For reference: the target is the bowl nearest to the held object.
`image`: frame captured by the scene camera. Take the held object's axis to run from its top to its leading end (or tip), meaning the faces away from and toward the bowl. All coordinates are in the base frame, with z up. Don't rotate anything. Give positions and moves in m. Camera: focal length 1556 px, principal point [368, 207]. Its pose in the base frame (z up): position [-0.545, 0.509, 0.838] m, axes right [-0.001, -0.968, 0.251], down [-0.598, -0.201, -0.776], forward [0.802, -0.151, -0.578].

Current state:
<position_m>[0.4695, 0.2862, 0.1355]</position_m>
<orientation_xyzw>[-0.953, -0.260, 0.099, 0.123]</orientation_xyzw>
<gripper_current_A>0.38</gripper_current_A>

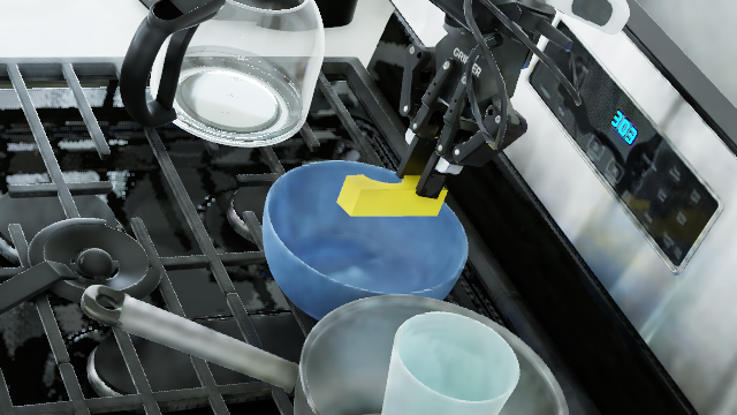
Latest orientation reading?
[-0.953, -0.260, 0.099, 0.123]
